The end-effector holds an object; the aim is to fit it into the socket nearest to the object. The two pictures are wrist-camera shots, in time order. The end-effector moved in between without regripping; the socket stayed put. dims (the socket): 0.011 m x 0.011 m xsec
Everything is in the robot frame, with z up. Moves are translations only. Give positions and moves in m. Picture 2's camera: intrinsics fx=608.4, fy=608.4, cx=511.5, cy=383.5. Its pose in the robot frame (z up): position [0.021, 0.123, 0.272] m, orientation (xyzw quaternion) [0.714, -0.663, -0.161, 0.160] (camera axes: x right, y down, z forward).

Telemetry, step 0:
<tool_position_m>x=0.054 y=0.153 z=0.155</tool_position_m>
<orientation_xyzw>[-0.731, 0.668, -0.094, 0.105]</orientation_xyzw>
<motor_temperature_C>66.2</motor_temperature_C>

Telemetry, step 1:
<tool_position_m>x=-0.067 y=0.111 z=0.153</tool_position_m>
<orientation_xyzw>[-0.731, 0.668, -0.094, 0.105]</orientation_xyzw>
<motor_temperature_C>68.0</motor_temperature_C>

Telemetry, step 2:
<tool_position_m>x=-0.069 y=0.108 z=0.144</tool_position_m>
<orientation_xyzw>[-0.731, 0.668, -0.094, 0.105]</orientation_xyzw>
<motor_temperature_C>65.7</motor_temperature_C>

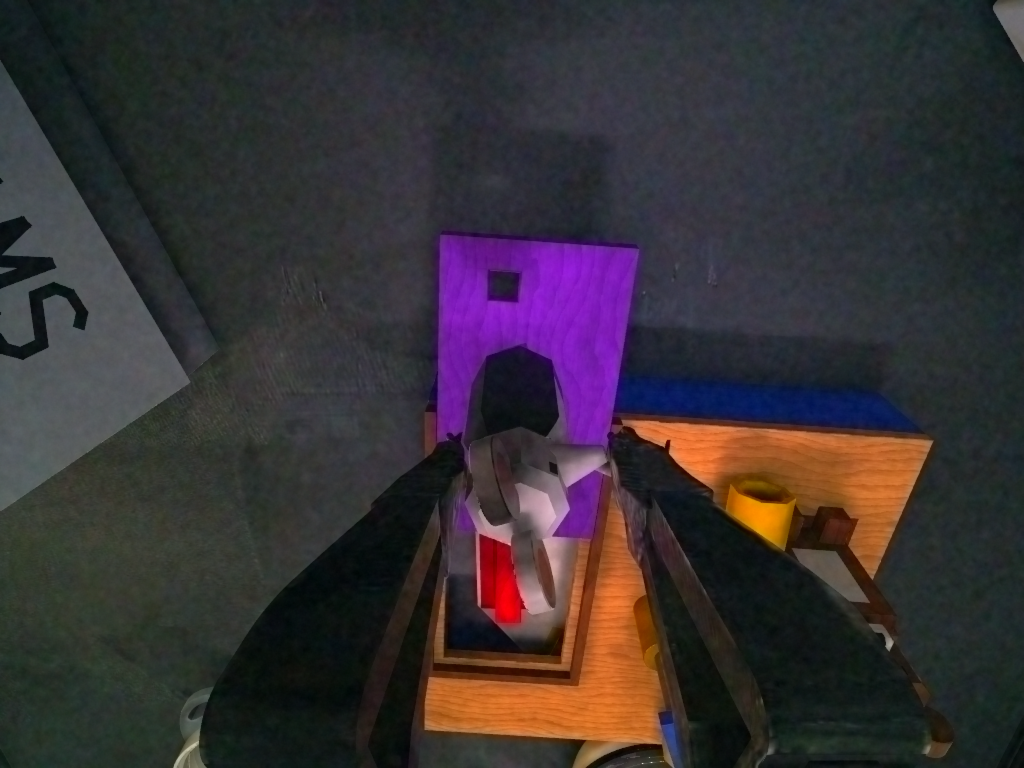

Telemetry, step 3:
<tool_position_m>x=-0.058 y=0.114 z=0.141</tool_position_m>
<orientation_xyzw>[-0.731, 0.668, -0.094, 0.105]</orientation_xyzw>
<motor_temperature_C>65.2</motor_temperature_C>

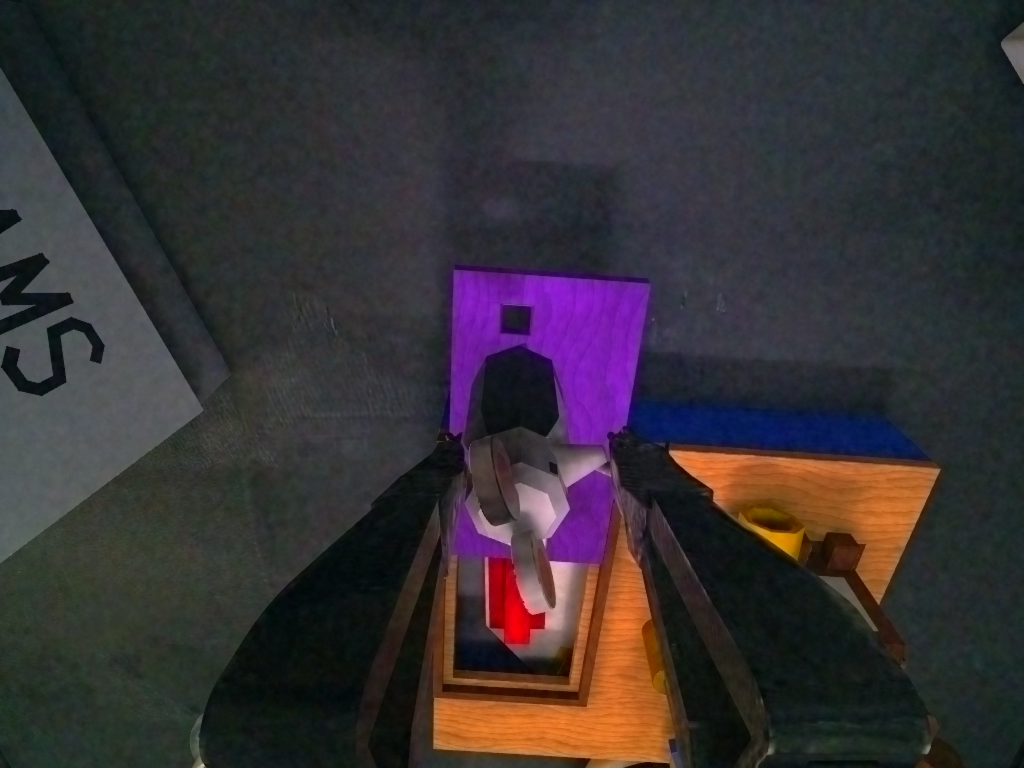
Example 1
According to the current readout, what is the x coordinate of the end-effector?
-0.058 m
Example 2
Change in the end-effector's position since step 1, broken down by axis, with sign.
x=0.009 y=0.003 z=-0.012
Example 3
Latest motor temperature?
65.2 C
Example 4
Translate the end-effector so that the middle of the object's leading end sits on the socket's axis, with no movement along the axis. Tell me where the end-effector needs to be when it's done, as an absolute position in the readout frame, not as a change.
x=-0.054 y=0.115 z=0.141
